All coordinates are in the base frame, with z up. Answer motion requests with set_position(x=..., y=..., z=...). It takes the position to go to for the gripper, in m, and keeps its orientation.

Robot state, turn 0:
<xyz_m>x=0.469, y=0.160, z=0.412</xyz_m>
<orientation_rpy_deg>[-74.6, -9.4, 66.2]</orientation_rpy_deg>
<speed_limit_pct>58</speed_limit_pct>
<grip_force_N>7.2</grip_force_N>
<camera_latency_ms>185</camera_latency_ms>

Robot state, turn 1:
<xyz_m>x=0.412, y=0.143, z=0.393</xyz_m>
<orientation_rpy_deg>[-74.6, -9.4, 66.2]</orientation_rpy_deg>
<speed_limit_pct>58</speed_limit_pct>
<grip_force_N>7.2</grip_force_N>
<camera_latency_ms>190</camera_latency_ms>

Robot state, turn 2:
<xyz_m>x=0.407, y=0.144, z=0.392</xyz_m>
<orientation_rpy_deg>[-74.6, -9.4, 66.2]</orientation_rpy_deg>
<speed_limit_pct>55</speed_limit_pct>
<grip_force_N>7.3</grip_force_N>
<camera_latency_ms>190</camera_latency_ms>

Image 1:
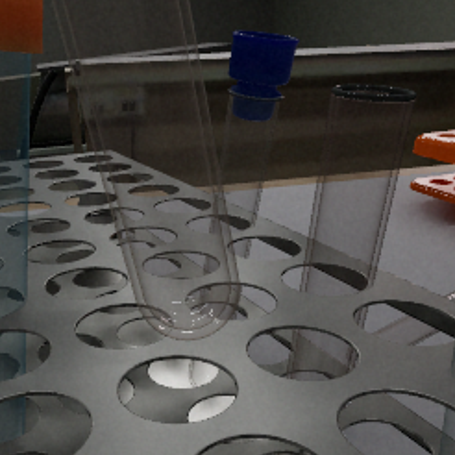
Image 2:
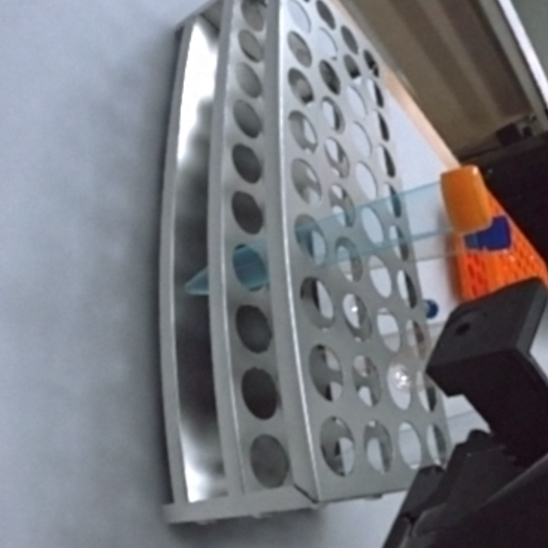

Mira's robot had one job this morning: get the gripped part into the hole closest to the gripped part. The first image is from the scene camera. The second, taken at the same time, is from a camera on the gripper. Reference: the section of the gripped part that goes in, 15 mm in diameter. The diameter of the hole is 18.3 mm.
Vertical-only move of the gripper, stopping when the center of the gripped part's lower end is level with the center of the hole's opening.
set_position(x=0.407, y=0.144, z=0.383)
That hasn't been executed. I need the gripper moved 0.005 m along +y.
set_position(x=0.407, y=0.149, z=0.392)
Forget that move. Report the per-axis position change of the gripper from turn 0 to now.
x=-0.062, y=-0.016, z=-0.020
